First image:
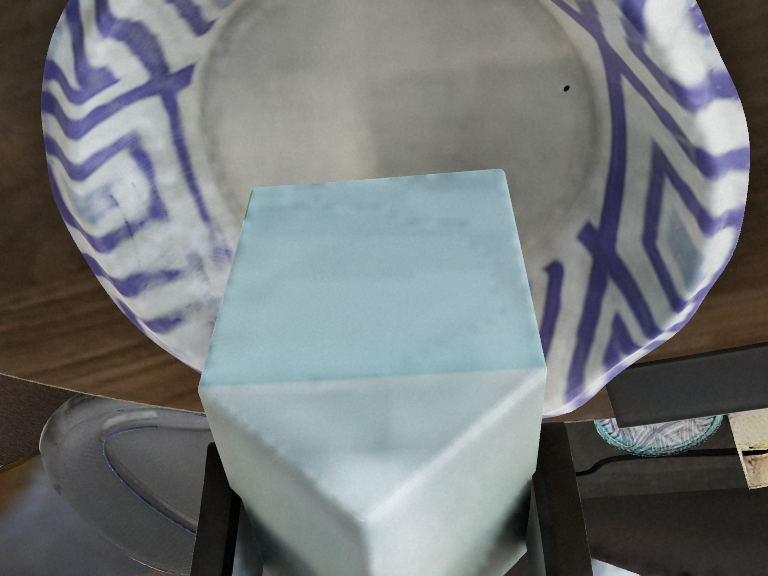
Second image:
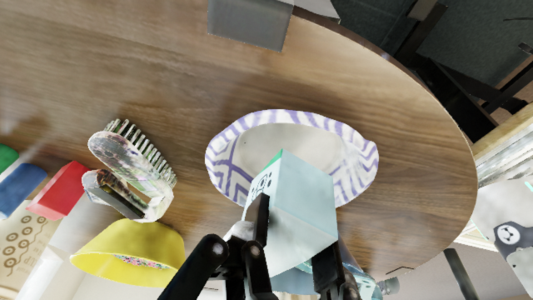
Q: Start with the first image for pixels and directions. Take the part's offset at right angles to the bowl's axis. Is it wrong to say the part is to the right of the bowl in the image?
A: No
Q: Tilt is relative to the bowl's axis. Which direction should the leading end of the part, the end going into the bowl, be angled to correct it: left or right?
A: right
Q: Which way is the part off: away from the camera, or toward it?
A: away
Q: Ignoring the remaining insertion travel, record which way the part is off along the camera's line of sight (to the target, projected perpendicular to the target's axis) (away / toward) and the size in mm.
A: Away, 5.4 mm
